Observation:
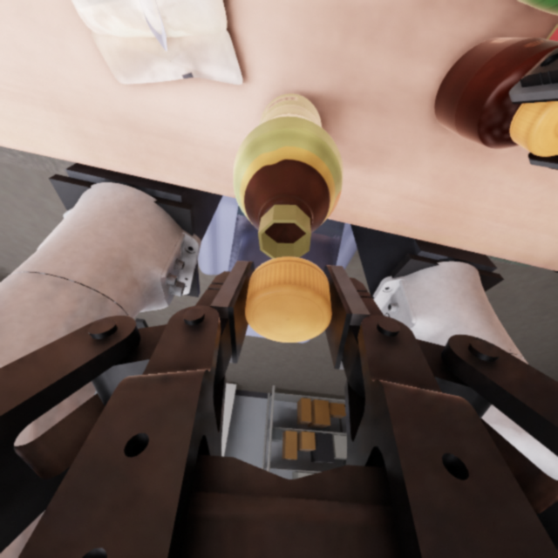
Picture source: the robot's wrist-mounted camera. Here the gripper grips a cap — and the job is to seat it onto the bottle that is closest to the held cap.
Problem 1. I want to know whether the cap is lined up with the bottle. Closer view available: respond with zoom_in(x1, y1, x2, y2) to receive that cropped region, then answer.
zoom_in(210, 180, 360, 330)
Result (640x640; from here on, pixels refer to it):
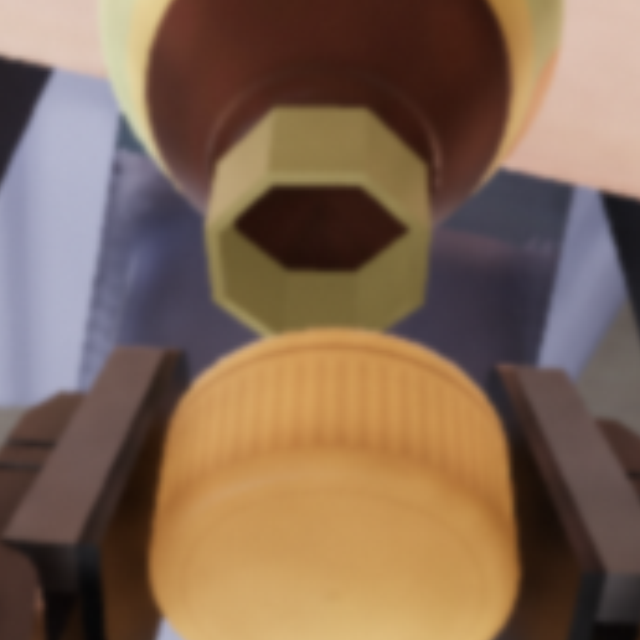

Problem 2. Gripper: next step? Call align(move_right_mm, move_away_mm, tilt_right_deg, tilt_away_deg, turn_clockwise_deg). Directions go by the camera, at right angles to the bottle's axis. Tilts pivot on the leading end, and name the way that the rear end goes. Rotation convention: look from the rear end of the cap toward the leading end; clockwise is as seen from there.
align(-2.7, -1.8, 0, 8, 0)

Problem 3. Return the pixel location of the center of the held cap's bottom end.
(334, 460)

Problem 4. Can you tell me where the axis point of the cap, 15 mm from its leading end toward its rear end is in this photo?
(331, 584)

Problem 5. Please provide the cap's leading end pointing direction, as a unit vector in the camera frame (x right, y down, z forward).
[0.05, -0.65, 0.76]

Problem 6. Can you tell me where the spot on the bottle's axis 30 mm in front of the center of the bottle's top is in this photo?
(304, 476)

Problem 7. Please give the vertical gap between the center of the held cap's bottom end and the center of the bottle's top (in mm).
26.5 mm

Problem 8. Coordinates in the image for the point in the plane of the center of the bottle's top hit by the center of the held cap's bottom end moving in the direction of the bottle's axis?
(340, 281)

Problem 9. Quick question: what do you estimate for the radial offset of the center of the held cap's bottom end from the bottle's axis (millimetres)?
3.3 mm
